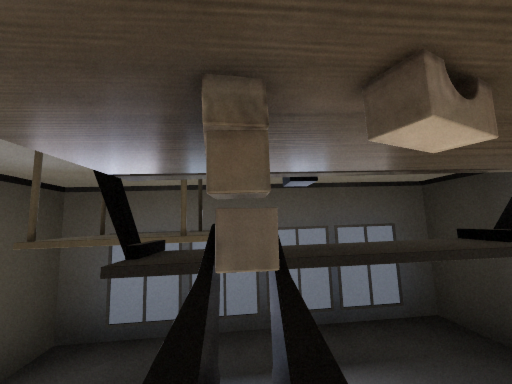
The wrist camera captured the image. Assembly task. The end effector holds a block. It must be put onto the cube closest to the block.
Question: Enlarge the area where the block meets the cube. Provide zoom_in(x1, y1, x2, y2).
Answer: zoom_in(180, 170, 310, 300)
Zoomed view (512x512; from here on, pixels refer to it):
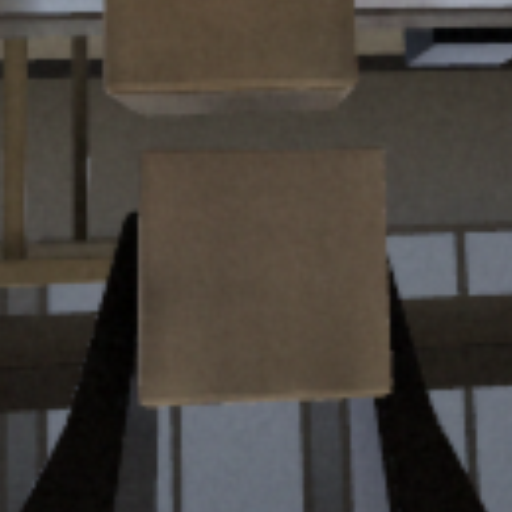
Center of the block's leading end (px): (253, 154)
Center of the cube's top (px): (234, 104)
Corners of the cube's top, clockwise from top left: (101, 93), (361, 86), (337, 112), (134, 118)
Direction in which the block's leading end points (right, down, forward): [-0.01, -0.99, 0.13]
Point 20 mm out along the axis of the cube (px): (238, 261)
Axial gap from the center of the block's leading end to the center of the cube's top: 6.4 mm
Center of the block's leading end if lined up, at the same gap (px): (236, 153)
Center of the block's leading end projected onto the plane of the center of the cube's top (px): (251, 107)
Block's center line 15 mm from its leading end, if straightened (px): (256, 269)

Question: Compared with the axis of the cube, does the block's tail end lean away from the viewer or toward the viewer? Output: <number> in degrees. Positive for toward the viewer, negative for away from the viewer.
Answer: 0

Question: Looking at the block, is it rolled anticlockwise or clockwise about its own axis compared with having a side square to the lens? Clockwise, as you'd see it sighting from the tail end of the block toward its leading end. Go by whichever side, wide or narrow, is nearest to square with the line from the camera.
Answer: Clockwise

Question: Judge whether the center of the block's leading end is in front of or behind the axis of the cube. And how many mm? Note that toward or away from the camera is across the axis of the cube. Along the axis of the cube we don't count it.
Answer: Unclear from this view: somewhere between 12.0 mm in front and 7.0 mm behind. I'd look again from closer, or from another side.
